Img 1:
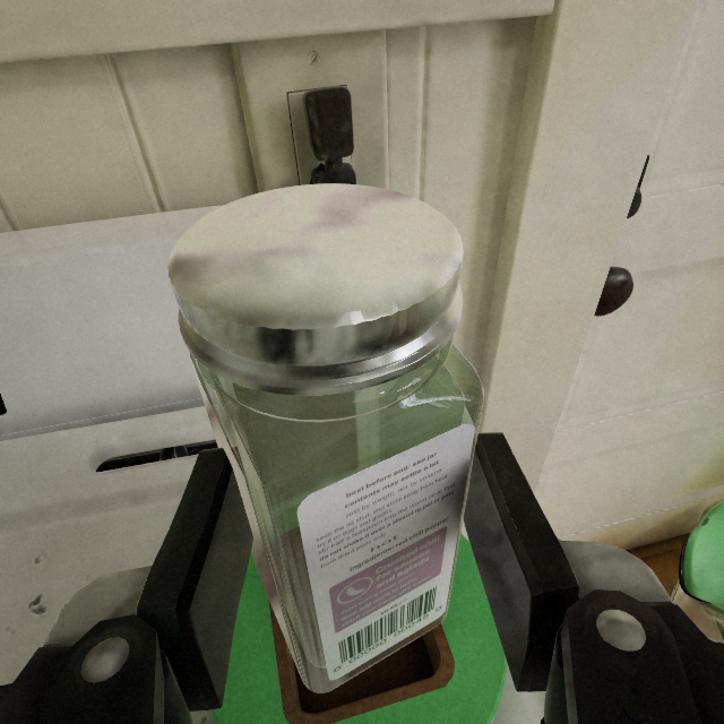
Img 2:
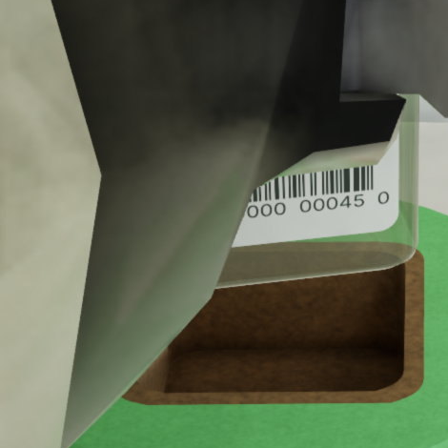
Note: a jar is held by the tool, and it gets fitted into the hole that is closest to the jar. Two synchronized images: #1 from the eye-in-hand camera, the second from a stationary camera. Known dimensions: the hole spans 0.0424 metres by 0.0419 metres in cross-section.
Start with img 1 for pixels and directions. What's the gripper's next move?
Turn the jar 13.6 deg clockwise, as seen from its rear end. Then push it straight in.
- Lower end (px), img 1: (349, 590)
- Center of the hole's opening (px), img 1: (354, 617)
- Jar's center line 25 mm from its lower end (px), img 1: (344, 541)
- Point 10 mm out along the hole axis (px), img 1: (352, 602)
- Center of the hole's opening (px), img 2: (276, 317)
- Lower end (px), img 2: (269, 223)
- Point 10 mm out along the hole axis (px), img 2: (273, 265)
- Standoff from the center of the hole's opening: 17.7 mm
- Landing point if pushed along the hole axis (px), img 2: (274, 317)
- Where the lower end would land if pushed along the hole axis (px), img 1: (352, 617)
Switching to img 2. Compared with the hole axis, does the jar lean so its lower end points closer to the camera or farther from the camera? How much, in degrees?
1.2 deg closer
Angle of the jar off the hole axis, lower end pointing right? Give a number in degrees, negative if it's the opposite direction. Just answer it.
-1.1
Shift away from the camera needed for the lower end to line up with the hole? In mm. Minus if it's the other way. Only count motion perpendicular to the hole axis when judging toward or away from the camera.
-0.2
